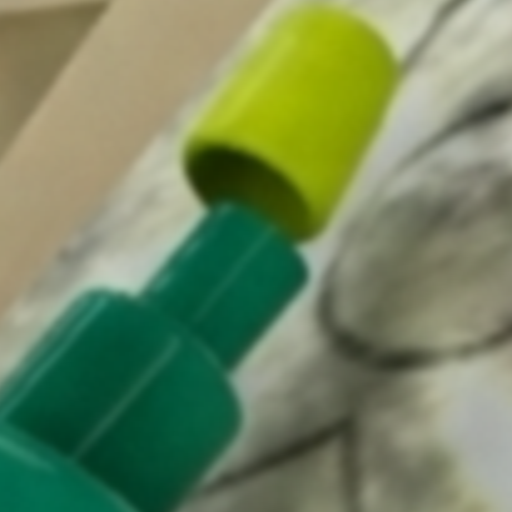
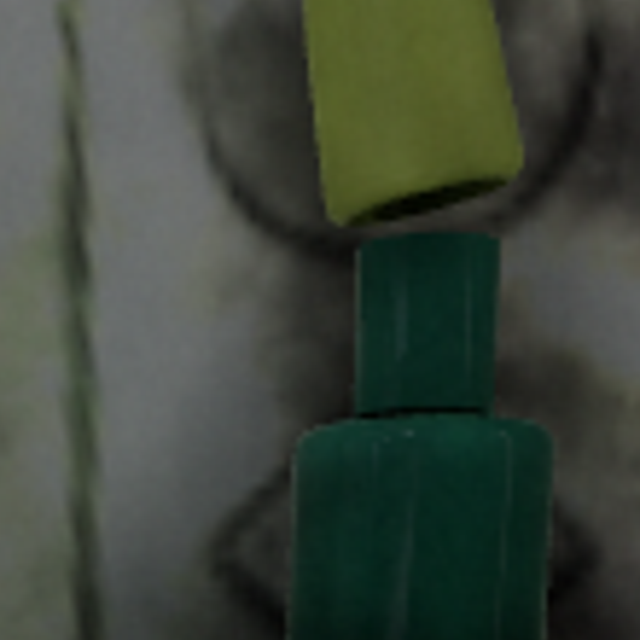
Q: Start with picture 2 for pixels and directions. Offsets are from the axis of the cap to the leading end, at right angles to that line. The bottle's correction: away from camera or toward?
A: Toward the camera.
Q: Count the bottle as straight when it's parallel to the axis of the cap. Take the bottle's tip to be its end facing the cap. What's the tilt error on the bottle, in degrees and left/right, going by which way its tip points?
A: 11.6° right
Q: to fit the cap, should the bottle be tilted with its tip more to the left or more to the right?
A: left
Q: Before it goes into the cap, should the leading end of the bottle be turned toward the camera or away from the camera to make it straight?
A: toward
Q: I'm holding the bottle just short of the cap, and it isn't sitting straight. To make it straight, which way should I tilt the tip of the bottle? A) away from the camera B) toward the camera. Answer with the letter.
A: B
